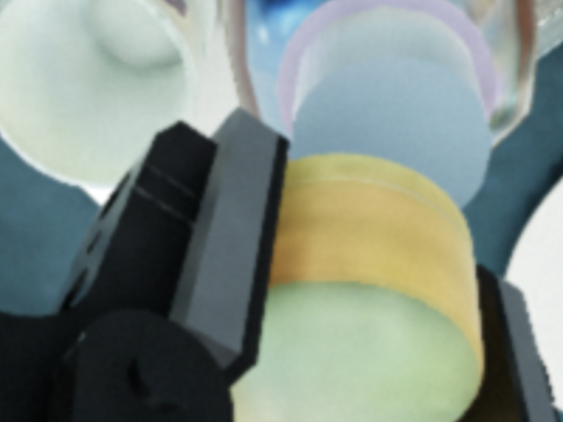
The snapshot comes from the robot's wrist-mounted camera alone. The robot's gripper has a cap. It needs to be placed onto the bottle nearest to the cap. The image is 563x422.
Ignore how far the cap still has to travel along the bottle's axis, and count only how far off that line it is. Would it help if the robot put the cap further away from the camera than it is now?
No
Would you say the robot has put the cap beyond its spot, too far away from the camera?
Yes
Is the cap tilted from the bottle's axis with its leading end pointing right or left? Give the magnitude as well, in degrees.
1.7° right
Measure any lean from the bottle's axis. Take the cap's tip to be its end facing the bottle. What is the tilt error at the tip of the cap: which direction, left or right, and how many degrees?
Right, 1.7°
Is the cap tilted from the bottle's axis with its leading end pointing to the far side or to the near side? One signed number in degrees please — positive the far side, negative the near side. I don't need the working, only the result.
-6.2
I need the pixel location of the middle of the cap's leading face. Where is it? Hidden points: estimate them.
[344, 256]
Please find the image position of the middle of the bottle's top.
[391, 150]
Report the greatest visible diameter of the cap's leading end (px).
253
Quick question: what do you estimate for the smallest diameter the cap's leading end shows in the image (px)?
187
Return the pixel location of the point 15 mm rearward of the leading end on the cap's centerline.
[338, 344]
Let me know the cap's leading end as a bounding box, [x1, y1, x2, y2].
[218, 152, 471, 339]
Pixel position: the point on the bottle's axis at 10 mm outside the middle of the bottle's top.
[393, 190]
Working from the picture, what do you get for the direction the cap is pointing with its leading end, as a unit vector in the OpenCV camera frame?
[0.02, -0.50, 0.86]
